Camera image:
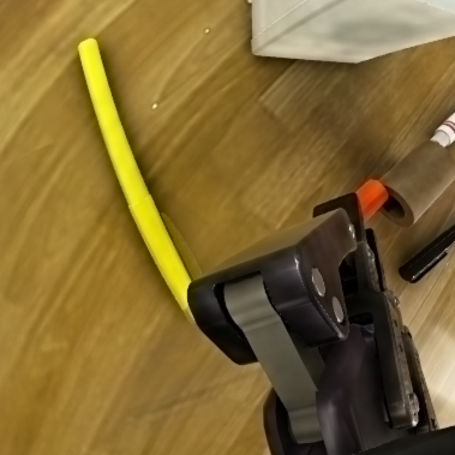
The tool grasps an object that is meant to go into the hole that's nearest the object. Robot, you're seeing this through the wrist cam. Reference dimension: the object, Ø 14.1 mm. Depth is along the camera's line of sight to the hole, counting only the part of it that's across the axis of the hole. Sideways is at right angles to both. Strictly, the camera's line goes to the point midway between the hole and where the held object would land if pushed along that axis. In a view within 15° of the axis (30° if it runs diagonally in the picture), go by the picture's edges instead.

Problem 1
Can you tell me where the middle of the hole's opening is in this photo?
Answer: x=391, y=206
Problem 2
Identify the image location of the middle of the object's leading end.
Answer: x=378, y=189
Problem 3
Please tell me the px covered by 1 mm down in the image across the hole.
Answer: 1.9
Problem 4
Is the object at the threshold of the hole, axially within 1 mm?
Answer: yes
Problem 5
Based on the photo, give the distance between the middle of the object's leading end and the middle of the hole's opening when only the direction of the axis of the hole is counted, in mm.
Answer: 0.1 mm
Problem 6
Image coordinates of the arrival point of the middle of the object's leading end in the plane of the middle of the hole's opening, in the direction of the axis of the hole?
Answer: x=378, y=189
